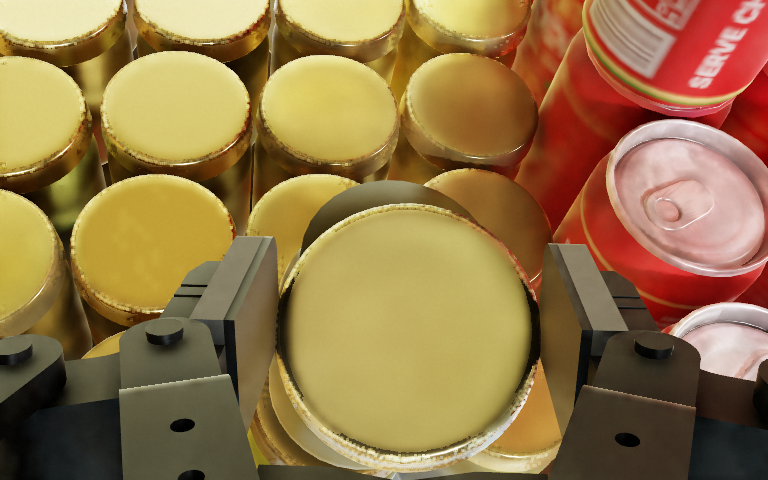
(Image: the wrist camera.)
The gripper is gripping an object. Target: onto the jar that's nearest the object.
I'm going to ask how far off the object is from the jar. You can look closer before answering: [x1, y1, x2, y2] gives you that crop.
[180, 40, 620, 480]
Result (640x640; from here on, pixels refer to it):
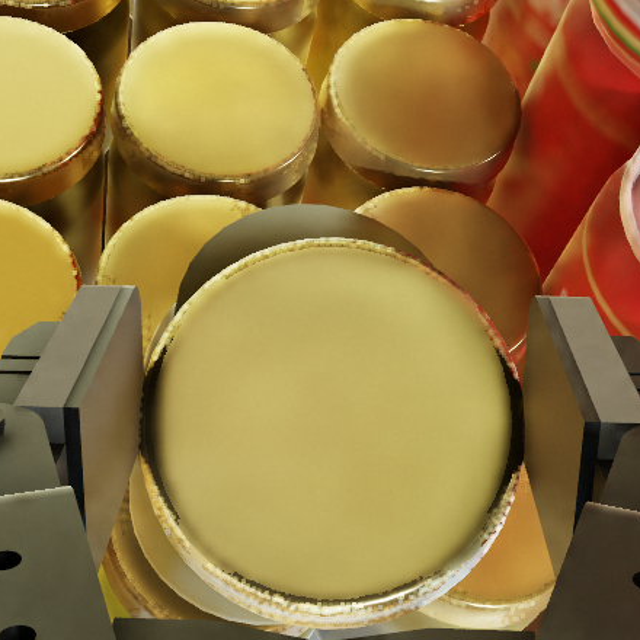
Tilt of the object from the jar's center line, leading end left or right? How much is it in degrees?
6 deg right
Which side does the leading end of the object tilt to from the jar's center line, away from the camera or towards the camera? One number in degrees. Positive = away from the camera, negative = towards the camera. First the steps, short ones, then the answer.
If it were straight, the object would be seen about 27° from end-on
It's seen about 13° from end-on
Its tail end leans 27 - 13 = 14° towards the camera, so its leading end points away from the camera
Answer: 14
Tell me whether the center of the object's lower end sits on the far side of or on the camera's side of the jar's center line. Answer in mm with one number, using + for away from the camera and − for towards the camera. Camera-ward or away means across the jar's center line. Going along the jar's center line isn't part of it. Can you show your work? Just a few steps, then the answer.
Leading end at (330, 433), jar at (320, 324)
Gap along the axis ≈ 7.0 mm
Pushed straight on, it lands at (321, 454)
Its miss has a component of 121.1 px towards the camera
Scale that way ≈ 6.13 px/mm
Offset = 121.1 / 6.13 = 19.8 mm
Answer: -19.8
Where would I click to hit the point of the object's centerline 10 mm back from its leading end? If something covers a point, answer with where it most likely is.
(331, 415)
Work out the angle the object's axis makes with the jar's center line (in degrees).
15
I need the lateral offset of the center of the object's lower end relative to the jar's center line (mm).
20.9
